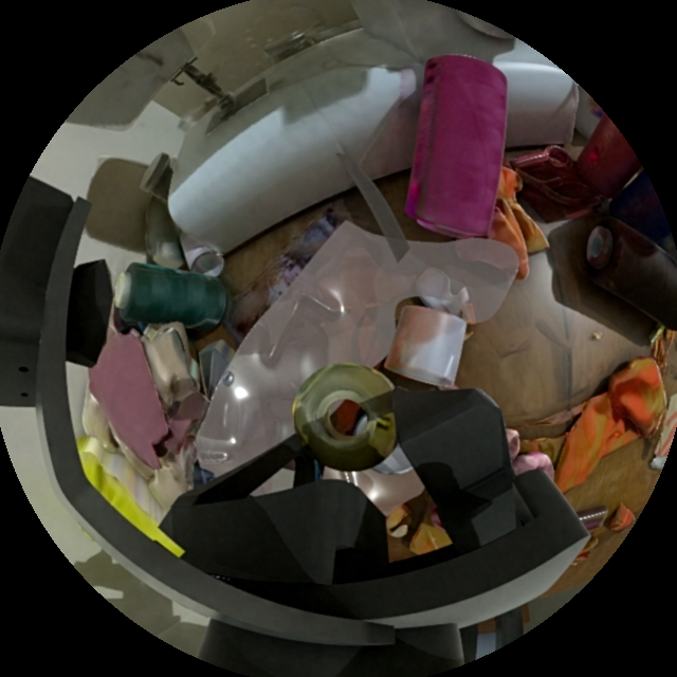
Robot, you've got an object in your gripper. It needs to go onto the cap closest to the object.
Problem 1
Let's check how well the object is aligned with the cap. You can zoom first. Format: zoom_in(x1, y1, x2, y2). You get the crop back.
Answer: zoom_in(240, 270, 480, 510)
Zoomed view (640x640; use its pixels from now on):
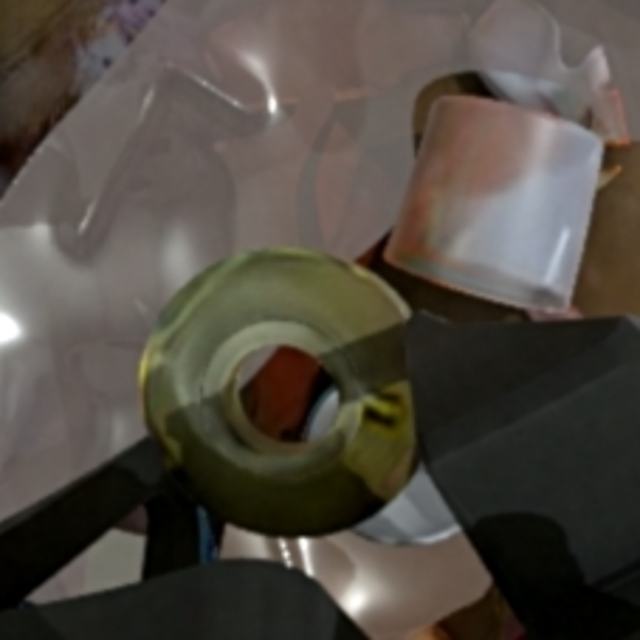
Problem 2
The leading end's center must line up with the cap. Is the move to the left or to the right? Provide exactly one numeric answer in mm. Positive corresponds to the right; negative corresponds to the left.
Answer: 20.4
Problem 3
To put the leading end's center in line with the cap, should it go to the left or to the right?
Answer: right
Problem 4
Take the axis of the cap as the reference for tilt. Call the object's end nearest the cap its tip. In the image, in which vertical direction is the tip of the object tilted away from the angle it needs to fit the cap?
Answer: Down
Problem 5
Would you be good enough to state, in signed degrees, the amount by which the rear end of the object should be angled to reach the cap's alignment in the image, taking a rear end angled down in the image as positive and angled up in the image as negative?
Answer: +4°
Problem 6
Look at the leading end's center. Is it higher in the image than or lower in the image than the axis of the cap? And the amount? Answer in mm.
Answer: higher, 17.4 mm
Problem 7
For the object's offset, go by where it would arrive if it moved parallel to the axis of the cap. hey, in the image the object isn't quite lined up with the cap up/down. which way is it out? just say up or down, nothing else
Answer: up
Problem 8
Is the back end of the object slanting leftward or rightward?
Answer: It slants rightward.
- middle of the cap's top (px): [397, 461]
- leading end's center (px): [290, 391]
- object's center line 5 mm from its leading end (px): [285, 396]
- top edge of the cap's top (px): [402, 363]
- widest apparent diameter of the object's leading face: 281 px
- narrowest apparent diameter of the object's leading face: 268 px
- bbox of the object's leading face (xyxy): [159, 248, 436, 522]
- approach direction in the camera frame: [0.38, 0.02, 0.93]
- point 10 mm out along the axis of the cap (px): [388, 479]
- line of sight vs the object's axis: 18 degrees
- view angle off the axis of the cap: 25 degrees
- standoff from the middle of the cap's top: 10.9 mm
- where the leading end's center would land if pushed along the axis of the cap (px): [307, 377]
